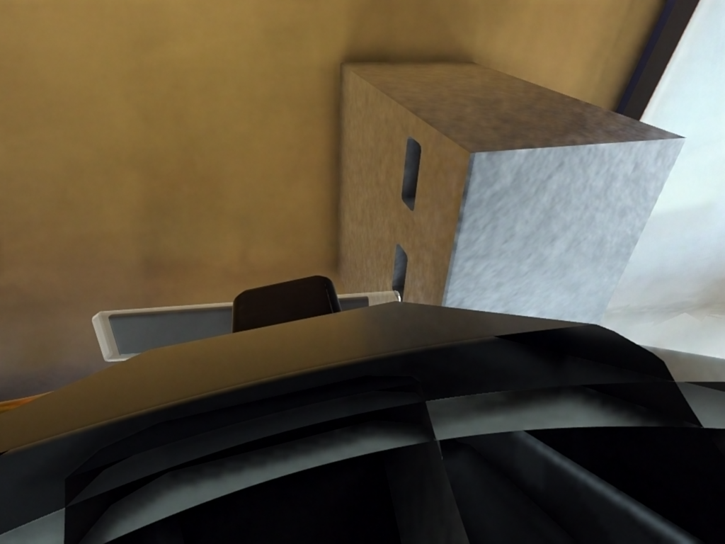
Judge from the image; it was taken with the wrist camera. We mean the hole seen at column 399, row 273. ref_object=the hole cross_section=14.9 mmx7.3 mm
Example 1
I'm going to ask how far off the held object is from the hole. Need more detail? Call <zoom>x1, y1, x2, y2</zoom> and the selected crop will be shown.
<zoom>300, 200, 550, 450</zoom>
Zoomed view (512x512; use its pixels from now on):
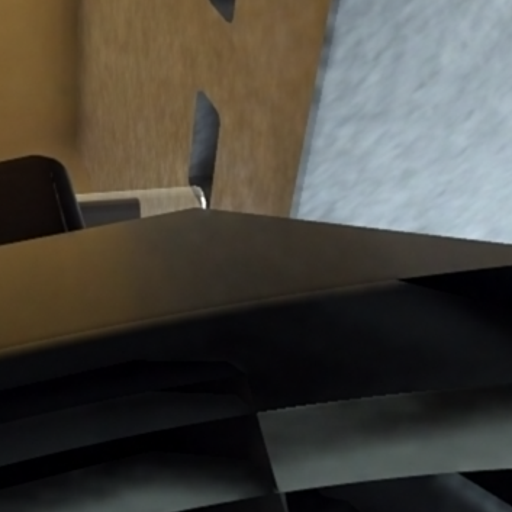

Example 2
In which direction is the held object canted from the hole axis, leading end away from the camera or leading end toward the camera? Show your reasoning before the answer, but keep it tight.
If it were straight, the held object would be seen about 70° from end-on
It's seen about 86° from end-on
Its rear end leans 86 - 70 = 16° away from the camera, so its leading end points toward the camera
Answer: Toward

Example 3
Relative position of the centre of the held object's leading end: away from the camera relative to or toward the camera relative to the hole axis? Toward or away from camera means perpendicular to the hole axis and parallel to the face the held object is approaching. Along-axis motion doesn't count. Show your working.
Leading end at (205, 237), hole at (203, 151)
Gap along the axis ≈ 4.0 mm
Pushed straight in, it lands at (238, 232)
Its miss has a component of 21.2 px toward the camera
Scale that way ≈ 3.11 px/mm
Offset = 21.2 / 3.11 = 6.8 mm
Answer: Toward

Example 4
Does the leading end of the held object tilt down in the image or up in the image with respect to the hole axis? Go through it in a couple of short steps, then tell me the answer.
Leading end at (205, 237)
10 mm back along its center line: (116, 244)
If it were straight, that would be at (119, 252)
The difference has a component of 8.2 px up in the image
At about 9.12 px/mm, that's 8.2 / 9.12 = 0.9 mm
Its rear end leans asin(0.9 / 10) = 5° that way, so its leading end points down in the image
Answer: Down

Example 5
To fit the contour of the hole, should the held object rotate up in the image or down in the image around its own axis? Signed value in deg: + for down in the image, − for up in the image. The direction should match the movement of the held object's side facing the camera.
16

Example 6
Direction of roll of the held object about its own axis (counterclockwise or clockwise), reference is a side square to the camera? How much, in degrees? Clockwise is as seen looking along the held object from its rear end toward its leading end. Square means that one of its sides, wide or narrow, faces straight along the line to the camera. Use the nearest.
26 degrees clockwise

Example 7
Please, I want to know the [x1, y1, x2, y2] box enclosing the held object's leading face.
[201, 183, 209, 292]

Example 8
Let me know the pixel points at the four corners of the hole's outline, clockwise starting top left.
(197, 83), (221, 115), (208, 218), (187, 183)

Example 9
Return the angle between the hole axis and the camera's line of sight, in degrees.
69
